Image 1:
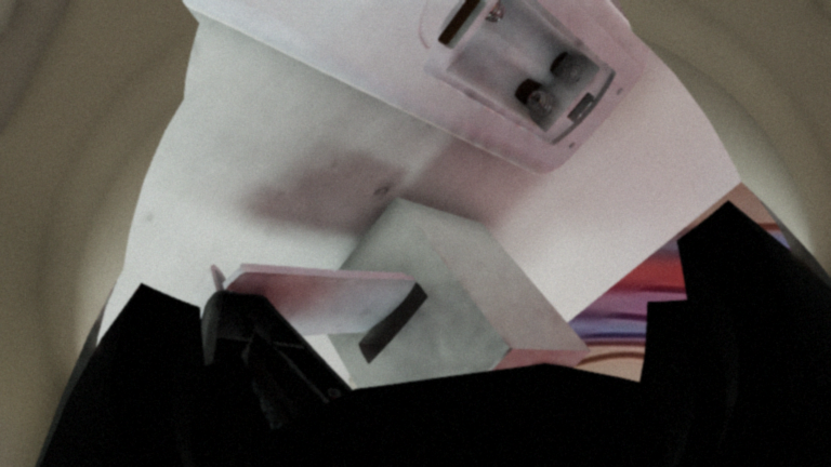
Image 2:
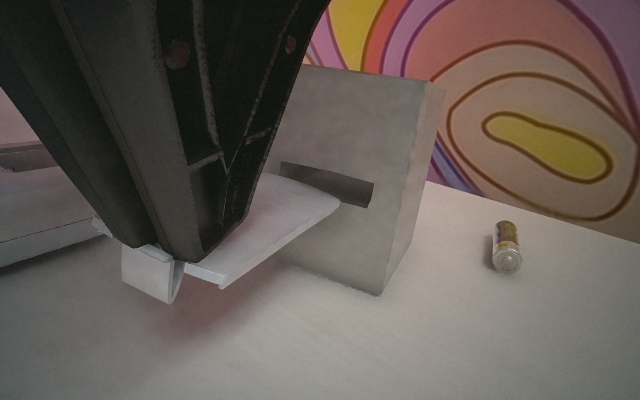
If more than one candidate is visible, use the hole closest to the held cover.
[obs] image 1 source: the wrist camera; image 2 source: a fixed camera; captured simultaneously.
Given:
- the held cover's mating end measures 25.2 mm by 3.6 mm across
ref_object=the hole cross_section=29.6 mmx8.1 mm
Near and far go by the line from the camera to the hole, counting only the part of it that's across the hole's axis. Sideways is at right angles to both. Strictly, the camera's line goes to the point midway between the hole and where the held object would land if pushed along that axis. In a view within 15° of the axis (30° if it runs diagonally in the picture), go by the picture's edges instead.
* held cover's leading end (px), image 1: [394, 304]
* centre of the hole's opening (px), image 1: [391, 322]
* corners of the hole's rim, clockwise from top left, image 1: [414, 277], [428, 297], [369, 365], [356, 345]
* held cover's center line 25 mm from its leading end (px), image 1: [332, 303]
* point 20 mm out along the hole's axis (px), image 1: [344, 319]
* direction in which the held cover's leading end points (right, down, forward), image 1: [0.63, 0.09, 0.77]
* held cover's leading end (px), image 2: [304, 187]
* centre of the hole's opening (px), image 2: [323, 183]
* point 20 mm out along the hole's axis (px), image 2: [292, 197]
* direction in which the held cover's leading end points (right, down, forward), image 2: [0.33, -0.18, 0.93]
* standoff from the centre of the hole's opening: 1.6 mm
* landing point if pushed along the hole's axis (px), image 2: [306, 186]
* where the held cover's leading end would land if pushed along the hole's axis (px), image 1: [398, 304]

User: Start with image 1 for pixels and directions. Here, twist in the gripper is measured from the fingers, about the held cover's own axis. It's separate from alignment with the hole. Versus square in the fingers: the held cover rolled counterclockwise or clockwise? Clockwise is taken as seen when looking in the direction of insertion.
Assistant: clockwise

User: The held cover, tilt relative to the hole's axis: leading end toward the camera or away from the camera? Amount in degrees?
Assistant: 1 deg toward

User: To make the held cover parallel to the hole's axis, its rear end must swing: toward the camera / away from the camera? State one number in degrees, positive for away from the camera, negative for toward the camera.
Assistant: -1

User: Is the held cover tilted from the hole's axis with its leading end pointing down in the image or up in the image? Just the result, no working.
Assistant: up

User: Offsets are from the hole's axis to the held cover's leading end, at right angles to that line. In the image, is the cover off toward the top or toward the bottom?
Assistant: Top

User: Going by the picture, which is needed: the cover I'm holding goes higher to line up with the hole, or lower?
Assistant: lower

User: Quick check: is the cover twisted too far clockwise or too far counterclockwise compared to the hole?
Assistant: clockwise

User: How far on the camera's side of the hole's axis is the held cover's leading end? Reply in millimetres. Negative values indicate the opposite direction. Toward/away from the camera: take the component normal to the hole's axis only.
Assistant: 2.0

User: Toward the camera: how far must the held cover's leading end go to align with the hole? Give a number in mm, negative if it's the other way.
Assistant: -2.0
